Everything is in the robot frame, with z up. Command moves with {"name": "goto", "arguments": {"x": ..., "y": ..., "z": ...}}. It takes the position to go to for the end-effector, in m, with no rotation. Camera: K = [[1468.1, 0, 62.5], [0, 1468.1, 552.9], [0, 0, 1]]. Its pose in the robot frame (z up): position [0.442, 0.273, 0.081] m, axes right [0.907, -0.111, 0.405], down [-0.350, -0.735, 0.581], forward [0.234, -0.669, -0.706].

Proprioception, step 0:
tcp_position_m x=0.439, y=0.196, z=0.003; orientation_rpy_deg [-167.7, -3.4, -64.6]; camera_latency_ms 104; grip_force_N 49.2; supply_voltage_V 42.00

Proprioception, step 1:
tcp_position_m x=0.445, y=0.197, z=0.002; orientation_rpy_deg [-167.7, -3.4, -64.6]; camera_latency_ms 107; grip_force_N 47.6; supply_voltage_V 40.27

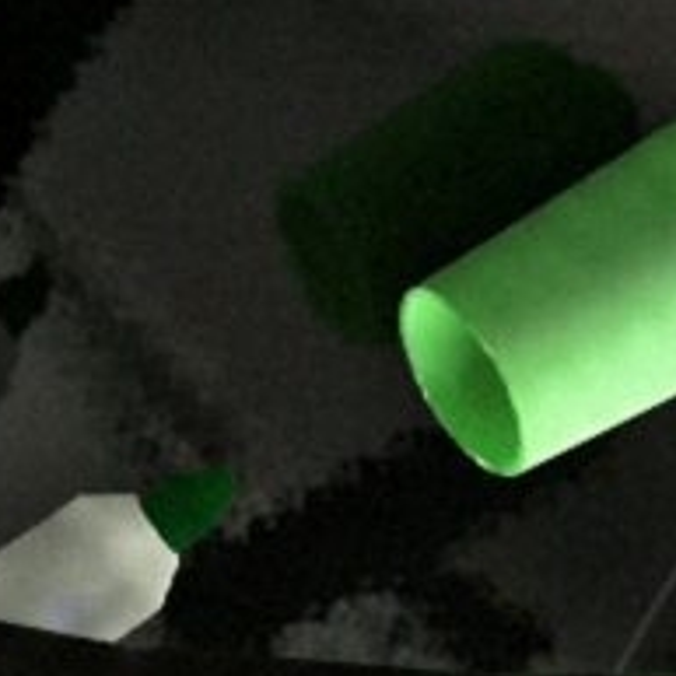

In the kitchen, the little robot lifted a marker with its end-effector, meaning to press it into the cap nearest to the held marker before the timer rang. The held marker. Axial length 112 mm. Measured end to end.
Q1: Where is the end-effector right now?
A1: x=0.445, y=0.197, z=0.002

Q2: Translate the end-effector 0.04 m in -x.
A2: {"name": "goto", "arguments": {"x": 0.405, "y": 0.197, "z": 0.002}}
